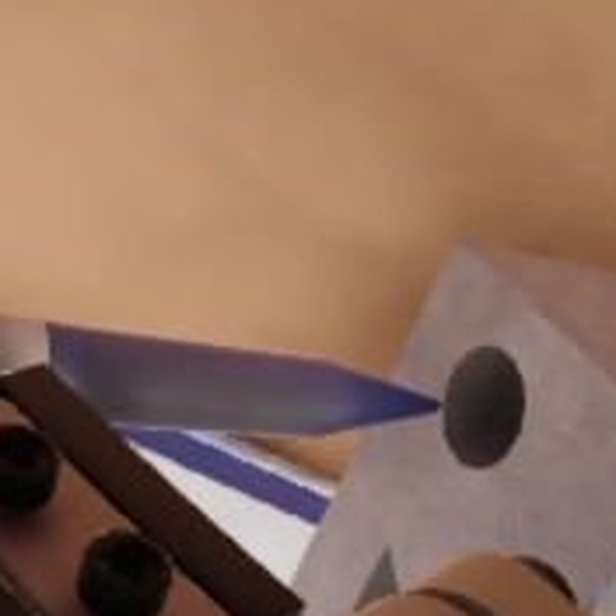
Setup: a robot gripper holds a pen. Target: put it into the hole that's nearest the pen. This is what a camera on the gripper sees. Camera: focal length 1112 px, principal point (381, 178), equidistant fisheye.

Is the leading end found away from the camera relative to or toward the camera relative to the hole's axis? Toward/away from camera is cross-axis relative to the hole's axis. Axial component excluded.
away
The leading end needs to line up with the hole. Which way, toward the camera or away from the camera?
toward
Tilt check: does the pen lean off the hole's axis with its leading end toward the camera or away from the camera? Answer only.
toward
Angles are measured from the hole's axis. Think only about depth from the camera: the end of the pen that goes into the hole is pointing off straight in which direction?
Toward the camera
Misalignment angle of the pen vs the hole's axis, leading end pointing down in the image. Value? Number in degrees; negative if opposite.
-3
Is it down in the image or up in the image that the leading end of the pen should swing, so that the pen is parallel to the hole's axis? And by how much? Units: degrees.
down, 3 degrees
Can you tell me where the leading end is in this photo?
(437, 406)
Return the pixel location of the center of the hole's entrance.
(481, 407)
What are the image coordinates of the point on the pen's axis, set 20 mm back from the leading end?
(283, 394)
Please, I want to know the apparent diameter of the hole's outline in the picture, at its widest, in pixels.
124 px
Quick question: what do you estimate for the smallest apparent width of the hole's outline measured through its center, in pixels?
81 px
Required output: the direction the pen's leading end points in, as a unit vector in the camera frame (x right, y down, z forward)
[0.86, 0.16, 0.49]
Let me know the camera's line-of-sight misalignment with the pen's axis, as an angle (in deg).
56 degrees
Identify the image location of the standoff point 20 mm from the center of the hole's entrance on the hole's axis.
(335, 388)
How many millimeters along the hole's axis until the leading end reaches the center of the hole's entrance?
1.1 mm
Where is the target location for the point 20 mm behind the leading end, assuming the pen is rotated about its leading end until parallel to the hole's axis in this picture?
(292, 386)
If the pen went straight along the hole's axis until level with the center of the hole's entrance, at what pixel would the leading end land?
(444, 406)
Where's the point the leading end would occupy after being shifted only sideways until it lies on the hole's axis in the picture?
(474, 406)
